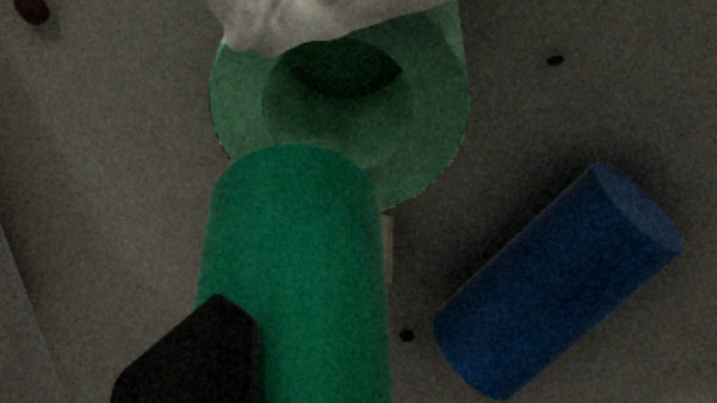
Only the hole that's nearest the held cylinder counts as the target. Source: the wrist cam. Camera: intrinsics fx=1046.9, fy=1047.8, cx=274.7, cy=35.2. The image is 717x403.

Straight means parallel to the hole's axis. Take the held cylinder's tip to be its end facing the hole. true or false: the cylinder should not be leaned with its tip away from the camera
false

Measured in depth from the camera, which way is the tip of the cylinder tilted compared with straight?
Toward the camera

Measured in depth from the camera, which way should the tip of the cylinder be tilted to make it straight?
Away from the camera

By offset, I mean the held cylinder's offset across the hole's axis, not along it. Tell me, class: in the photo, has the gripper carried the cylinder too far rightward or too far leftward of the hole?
It has carried it too far leftward.

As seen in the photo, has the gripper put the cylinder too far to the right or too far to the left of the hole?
It has put it too far to the left.

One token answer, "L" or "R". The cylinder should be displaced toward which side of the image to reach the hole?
R

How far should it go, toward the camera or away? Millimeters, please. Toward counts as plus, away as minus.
+2.6 mm

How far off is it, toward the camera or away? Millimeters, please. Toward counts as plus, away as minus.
-2.6 mm

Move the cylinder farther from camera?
No

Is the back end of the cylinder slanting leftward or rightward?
It slants rightward.
